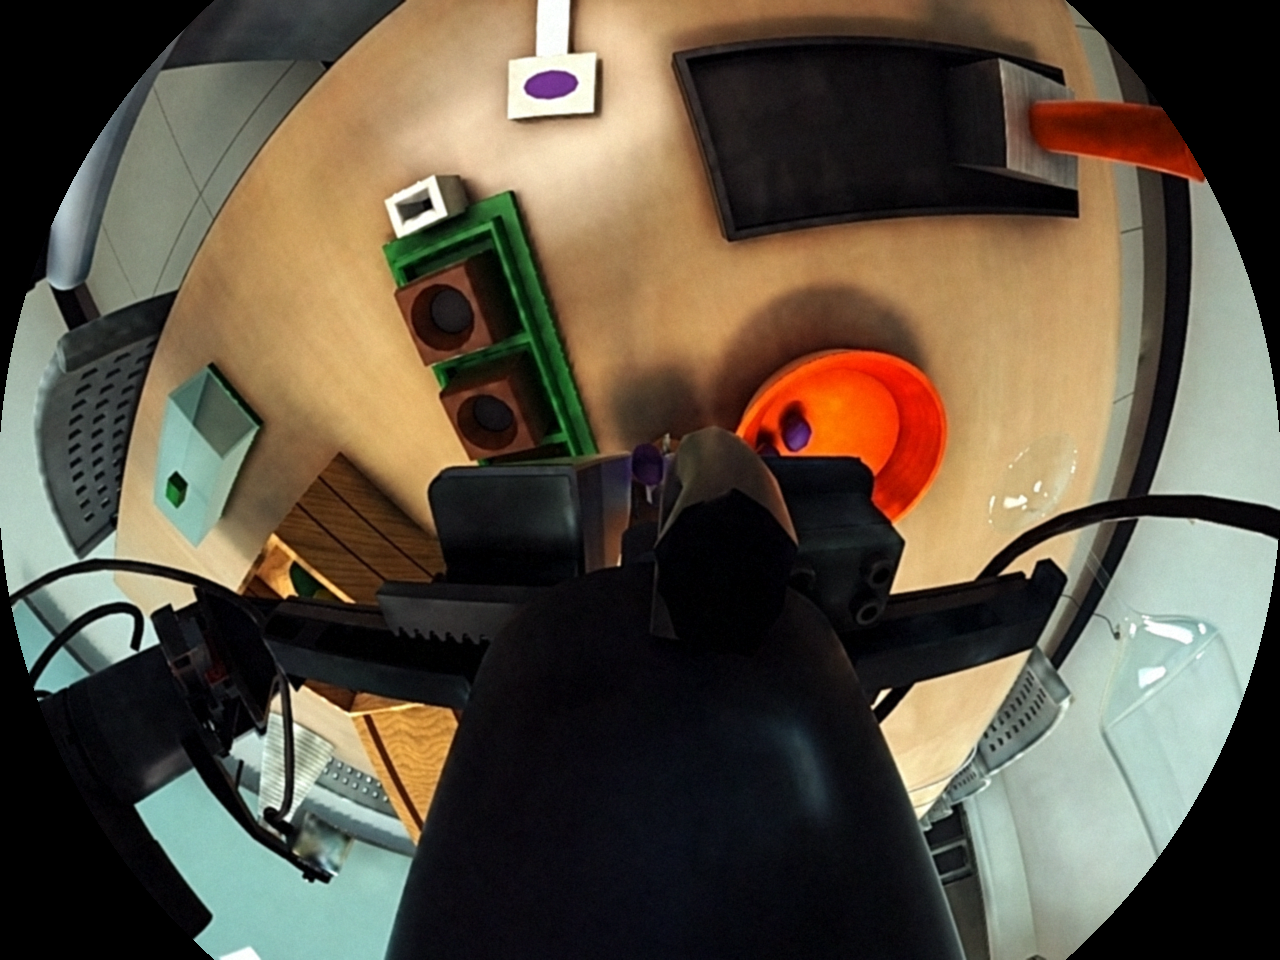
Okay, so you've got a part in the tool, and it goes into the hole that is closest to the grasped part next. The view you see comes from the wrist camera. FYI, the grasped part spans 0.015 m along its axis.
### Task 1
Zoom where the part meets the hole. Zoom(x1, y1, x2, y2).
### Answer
zoom(600, 410, 710, 520)
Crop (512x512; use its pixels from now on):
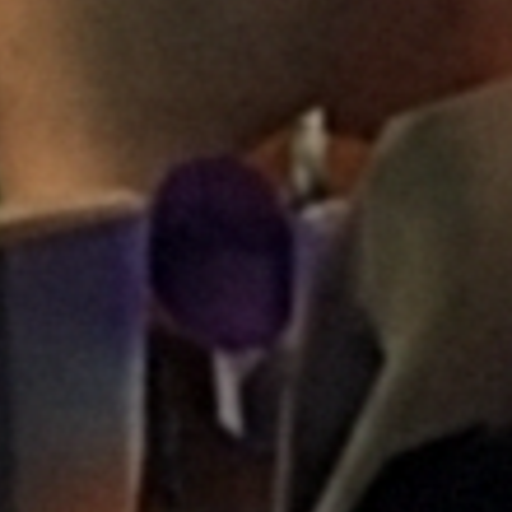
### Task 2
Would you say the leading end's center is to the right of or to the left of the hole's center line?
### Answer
Left
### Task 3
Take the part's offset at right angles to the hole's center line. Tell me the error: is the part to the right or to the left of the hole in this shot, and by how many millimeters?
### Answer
To the left, 3.6 millimeters
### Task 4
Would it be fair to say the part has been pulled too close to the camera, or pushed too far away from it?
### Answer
pushed
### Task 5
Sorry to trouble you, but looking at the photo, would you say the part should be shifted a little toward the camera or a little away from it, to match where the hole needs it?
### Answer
toward
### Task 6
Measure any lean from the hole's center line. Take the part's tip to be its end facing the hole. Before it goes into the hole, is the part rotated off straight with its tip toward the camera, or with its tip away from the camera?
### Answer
It's rotated with its tip toward the camera.
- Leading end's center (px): (252, 326)
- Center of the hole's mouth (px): (317, 359)
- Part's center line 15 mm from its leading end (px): (196, 181)
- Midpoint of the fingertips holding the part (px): (225, 255)
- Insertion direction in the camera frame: [0.24, 0.48, 0.85]
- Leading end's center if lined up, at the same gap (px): (310, 342)
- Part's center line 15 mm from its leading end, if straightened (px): (207, 224)
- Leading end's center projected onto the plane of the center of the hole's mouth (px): (259, 343)
